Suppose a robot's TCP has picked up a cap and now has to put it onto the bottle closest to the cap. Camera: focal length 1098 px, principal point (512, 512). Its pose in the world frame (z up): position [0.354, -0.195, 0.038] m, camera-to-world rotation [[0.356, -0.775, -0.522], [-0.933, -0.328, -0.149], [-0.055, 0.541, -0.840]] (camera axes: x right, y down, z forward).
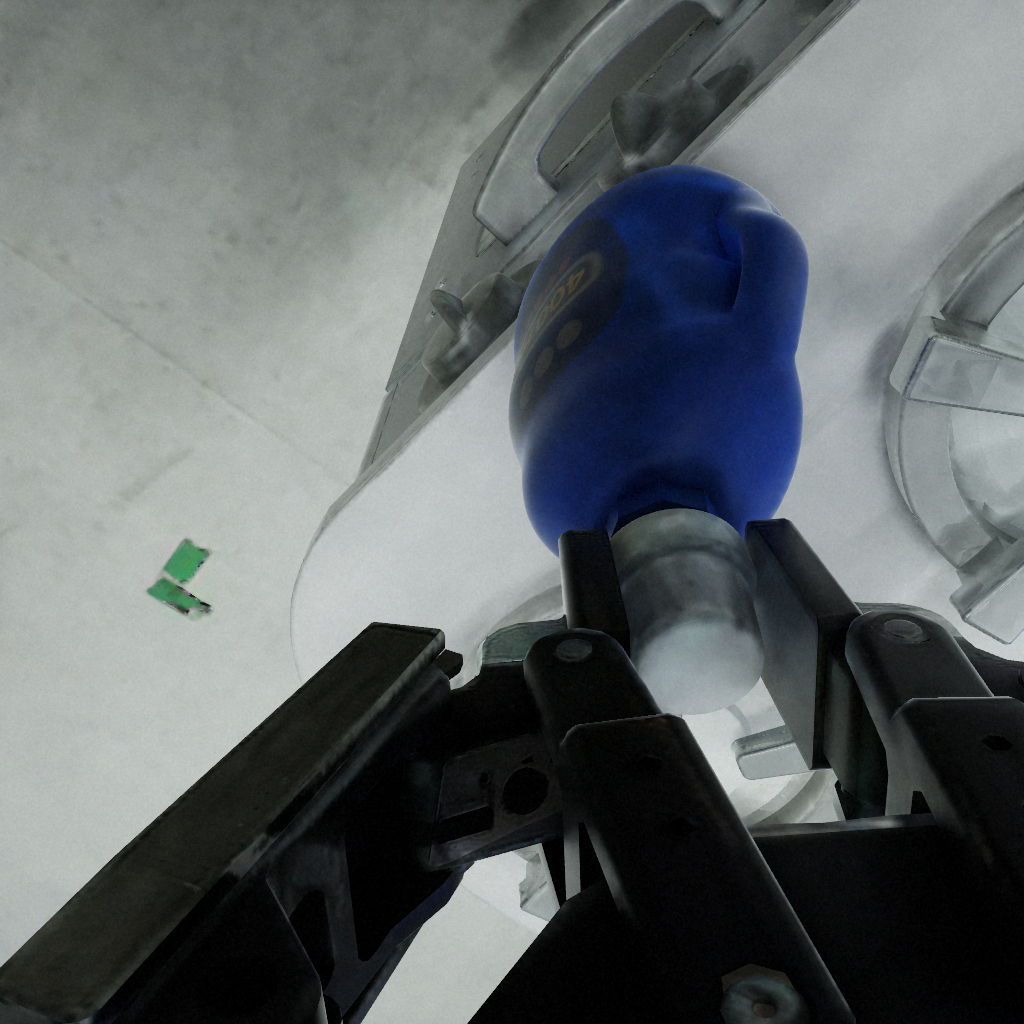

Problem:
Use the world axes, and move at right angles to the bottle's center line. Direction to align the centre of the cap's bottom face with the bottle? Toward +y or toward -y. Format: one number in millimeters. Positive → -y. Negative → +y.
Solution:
-1.3

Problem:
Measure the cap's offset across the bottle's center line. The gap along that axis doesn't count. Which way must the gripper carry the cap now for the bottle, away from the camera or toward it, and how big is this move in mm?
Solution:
Toward the camera, 1.5 mm.

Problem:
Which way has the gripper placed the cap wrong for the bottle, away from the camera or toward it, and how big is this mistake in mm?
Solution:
Away from the camera, 1.5 mm.

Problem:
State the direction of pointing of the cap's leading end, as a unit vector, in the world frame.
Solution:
[-0.05, 0.09, -0.99]

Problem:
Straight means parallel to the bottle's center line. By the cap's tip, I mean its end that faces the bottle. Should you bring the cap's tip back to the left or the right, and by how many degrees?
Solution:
The right, 6.0°

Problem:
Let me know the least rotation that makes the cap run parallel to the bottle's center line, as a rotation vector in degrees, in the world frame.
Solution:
[-5, -3, 0]

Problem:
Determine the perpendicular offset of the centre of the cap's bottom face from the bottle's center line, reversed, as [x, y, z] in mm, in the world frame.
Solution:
[1.0, 1.3, 0.0]
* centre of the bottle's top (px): (665, 552)
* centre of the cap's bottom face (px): (671, 571)
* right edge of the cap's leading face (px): (749, 558)
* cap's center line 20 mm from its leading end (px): (695, 651)
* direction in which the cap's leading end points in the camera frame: [-0.05, -0.53, 0.85]
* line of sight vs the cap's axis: 36.9°
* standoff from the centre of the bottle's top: 3.3 mm
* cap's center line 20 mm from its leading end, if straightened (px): (680, 652)
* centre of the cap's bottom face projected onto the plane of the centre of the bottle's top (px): (670, 559)
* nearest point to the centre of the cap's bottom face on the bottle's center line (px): (666, 564)
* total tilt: 6.0°
